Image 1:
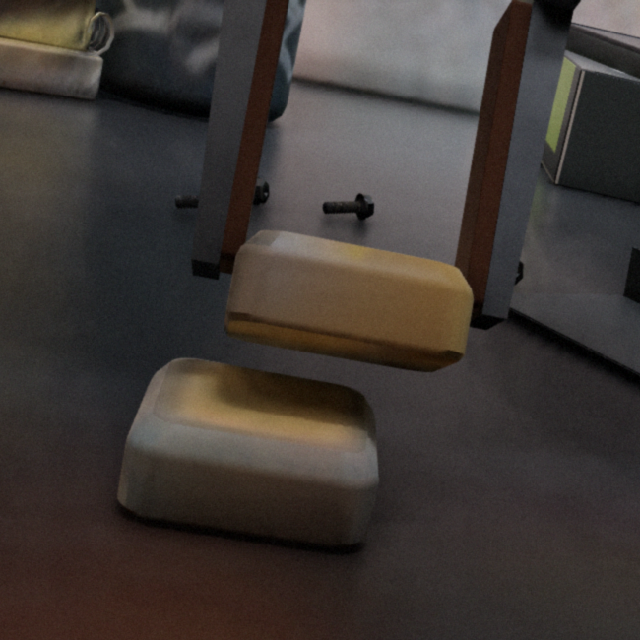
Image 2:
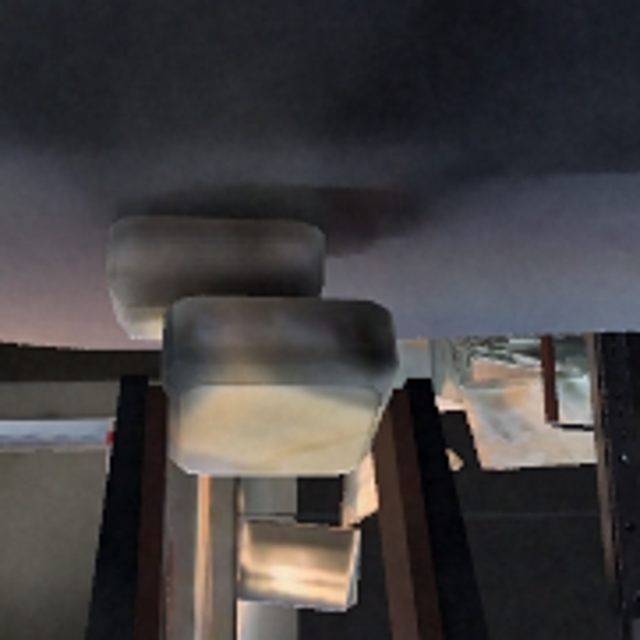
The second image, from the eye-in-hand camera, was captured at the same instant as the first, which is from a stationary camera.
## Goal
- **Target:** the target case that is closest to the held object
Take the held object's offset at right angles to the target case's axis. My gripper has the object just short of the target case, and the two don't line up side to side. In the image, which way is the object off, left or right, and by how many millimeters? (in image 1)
Right, 9 mm
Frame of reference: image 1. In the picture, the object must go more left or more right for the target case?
More left
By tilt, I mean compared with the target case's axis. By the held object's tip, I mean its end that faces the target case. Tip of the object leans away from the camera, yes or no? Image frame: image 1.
No
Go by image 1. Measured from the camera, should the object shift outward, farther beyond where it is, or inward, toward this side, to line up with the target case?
Inward
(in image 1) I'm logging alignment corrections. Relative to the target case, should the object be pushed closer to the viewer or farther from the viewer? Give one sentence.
It should be pushed closer to the viewer.
